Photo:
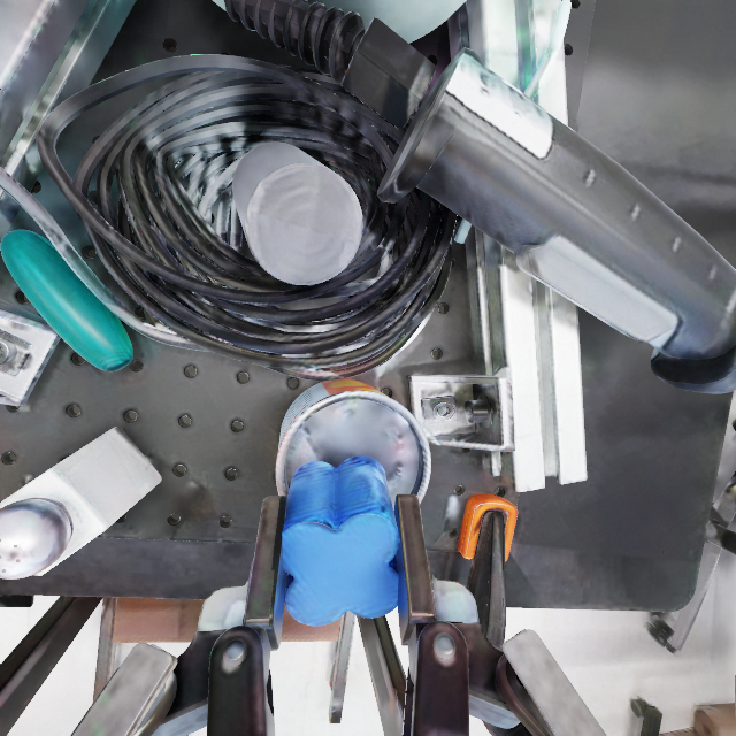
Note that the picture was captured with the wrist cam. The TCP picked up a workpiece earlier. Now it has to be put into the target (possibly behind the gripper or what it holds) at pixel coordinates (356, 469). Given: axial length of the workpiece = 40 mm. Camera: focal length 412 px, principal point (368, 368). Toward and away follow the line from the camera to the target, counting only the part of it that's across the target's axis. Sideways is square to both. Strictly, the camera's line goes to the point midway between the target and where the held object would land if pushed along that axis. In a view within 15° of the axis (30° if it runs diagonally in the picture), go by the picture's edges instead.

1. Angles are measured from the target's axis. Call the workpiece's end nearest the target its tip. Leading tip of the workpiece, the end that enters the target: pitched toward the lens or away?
Toward the lens

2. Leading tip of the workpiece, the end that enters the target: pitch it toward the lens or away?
Away

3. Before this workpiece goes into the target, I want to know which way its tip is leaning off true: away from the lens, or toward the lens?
Toward the lens

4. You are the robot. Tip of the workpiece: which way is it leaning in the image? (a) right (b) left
a

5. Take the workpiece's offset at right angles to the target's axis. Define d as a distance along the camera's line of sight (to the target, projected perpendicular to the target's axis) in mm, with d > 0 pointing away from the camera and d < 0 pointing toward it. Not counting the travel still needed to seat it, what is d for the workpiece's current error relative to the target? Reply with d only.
7.4

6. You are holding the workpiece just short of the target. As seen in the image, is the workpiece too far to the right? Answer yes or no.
No

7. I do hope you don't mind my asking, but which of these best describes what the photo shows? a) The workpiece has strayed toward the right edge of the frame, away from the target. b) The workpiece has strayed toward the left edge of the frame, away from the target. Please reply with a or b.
b

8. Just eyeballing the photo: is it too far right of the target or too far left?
It's too far left.
